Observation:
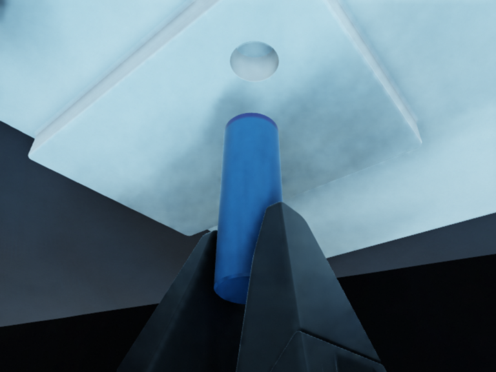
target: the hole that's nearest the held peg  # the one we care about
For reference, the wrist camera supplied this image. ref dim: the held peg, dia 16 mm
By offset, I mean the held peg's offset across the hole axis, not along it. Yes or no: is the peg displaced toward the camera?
Yes
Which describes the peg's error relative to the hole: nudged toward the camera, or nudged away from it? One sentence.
It's nudged toward the camera.
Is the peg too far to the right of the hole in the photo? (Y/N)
N
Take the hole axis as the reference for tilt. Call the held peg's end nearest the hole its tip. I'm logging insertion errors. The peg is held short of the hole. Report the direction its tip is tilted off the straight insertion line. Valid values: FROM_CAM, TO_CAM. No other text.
FROM_CAM
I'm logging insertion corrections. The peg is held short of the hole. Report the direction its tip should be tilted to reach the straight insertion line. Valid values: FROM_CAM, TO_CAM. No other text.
TO_CAM
